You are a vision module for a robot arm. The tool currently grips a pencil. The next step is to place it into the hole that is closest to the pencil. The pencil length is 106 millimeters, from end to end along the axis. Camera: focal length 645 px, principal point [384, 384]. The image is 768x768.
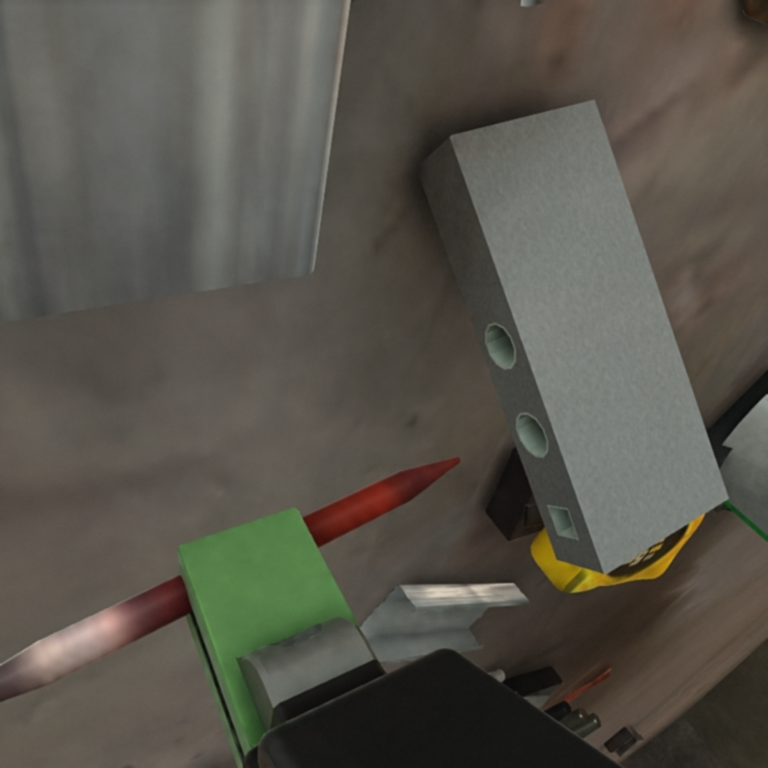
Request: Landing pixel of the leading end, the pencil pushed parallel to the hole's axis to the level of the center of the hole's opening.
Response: [522, 429]
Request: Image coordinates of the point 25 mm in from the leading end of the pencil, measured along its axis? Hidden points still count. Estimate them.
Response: [378, 498]
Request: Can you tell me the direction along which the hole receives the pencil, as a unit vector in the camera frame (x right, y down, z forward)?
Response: [0.86, -0.35, 0.37]
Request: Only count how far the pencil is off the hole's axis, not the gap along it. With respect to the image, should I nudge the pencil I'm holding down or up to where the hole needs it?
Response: down
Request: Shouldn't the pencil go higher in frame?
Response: No
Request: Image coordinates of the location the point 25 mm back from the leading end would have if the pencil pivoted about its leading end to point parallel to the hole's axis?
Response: [370, 501]
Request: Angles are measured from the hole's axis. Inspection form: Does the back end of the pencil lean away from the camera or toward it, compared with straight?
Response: The back end leans 12° toward the camera.
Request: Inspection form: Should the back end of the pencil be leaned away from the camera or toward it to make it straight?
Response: The back end should be leaned 12° away from the camera.
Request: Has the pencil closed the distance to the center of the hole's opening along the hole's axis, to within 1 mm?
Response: no
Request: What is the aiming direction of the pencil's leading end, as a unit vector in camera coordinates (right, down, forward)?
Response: [0.78, -0.29, 0.55]
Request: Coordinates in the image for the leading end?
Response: [459, 458]
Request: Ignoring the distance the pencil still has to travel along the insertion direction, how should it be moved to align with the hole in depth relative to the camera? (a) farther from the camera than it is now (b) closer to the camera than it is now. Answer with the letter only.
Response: b
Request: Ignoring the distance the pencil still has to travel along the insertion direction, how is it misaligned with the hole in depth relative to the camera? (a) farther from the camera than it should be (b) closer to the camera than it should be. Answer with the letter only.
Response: a
